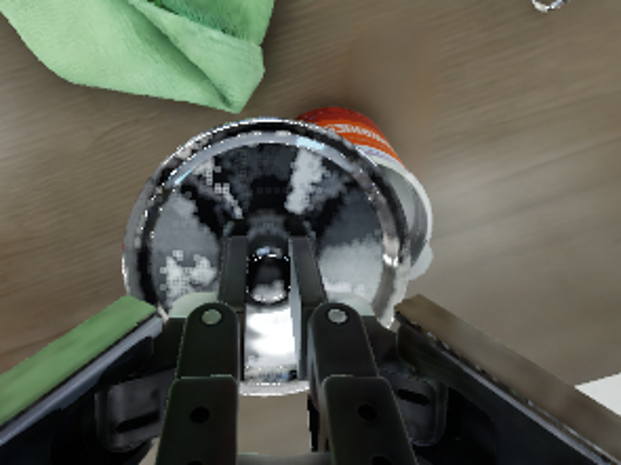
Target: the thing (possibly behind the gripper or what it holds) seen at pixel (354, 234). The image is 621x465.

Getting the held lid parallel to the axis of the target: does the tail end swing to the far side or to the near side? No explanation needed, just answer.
Far side
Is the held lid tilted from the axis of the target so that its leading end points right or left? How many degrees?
Left, 2 degrees
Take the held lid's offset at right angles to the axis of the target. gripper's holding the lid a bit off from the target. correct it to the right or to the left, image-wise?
to the right
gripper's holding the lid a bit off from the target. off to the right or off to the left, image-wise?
to the left
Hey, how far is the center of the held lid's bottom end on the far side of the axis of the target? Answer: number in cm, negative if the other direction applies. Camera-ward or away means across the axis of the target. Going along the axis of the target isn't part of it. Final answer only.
-1.22
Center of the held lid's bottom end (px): (268, 257)
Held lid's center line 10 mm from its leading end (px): (268, 272)
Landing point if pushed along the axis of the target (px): (267, 223)
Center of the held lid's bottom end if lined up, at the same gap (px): (365, 270)
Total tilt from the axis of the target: 12 degrees
